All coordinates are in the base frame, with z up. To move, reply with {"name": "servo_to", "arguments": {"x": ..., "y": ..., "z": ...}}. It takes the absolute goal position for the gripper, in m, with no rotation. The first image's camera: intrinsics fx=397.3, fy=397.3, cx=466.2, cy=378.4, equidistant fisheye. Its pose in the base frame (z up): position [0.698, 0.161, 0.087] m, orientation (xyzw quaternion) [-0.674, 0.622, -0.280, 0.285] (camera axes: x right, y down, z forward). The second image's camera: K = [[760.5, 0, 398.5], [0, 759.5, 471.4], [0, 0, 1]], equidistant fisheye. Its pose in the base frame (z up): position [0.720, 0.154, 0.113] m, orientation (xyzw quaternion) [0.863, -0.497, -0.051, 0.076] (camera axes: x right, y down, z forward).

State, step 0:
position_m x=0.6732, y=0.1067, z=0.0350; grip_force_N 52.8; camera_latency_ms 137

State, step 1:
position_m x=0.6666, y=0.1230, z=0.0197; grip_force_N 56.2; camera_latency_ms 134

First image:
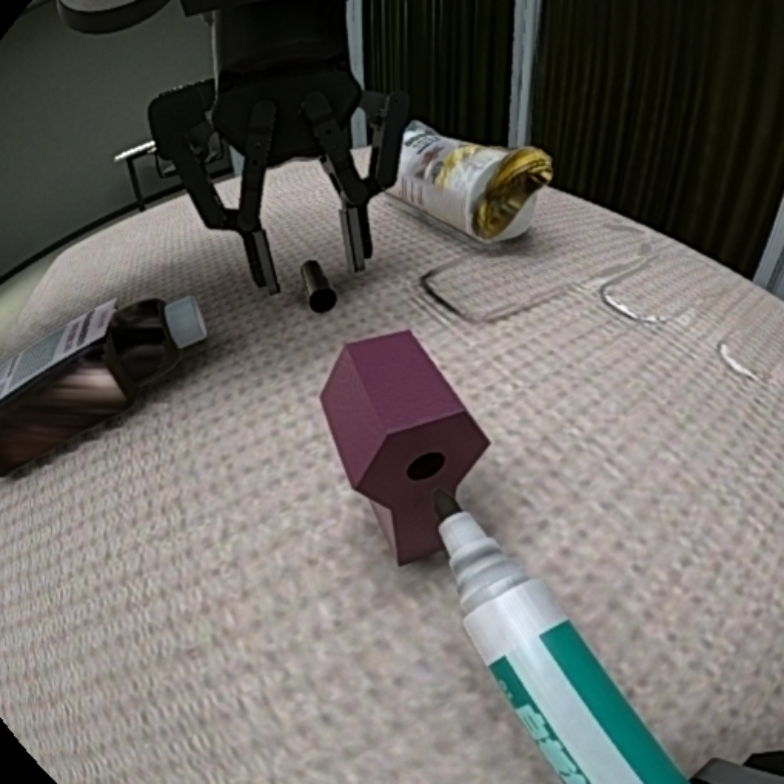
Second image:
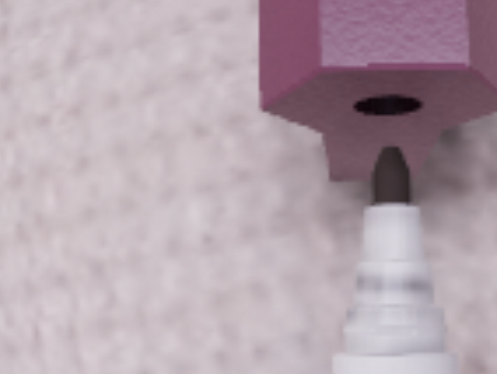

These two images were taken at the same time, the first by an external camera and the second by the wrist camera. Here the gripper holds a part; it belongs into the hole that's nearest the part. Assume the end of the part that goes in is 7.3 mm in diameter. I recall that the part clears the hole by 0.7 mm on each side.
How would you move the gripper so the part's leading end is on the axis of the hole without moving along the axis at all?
{"name": "servo_to", "arguments": {"x": 0.6666, "y": 0.1230, "z": 0.0222}}
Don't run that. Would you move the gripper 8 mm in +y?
{"name": "servo_to", "arguments": {"x": 0.6666, "y": 0.1310, "z": 0.0197}}
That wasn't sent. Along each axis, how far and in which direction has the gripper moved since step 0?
x=-0.0066, y=0.0163, z=-0.0153
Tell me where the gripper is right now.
x=0.6666, y=0.1230, z=0.0197
